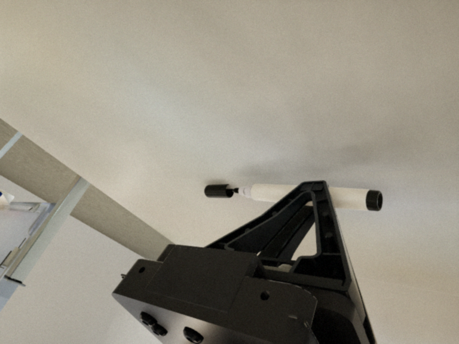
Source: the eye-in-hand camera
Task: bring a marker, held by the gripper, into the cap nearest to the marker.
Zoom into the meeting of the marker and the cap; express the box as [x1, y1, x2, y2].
[180, 140, 280, 240]
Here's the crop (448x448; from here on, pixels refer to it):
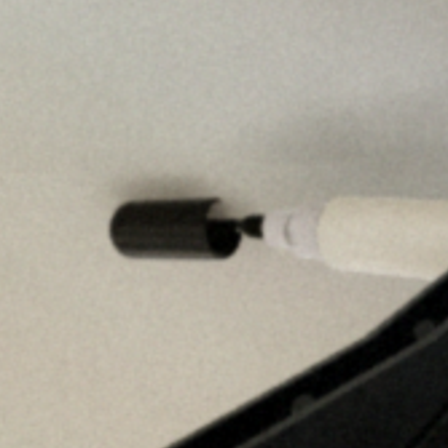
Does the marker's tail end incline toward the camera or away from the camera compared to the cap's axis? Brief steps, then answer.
If it were straight, the marker would be seen about 51° from end-on
It's seen about 48° from end-on
Its tail end leans 51 - 48 = 3° toward the camera, so its leading end points away from the camera
Answer: toward
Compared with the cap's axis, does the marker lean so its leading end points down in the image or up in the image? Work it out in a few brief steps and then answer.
Leading end at (238,225)
30 mm back along its center line: (393,236)
If it were straight, that would be at (401,222)
The difference has a component of 13.9 px down in the image
At about 6.98 px/mm, that's 13.9 / 6.98 = 2.0 mm
Its tail end leans asin(2.0 / 30) = 4° that way, so its leading end points up in the image
Answer: up
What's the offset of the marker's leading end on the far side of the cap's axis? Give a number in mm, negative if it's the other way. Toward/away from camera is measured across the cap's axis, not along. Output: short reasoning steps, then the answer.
Leading end at (238,225), cap at (224,228)
Gap along the axis ≈ 9.7 mm
Pushed straight in, it lands at (191,226)
Its miss has a component of 32.2 px toward the camera
Scale that way ≈ 3.9 px/mm
Offset = 32.2 / 3.9 = 8.3 mm
Answer: -8.3
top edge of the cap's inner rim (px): (223,201)
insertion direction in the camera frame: [-0.77, 0.05, 0.63]
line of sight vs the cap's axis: 51°
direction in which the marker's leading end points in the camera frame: [-0.73, -0.01, 0.68]
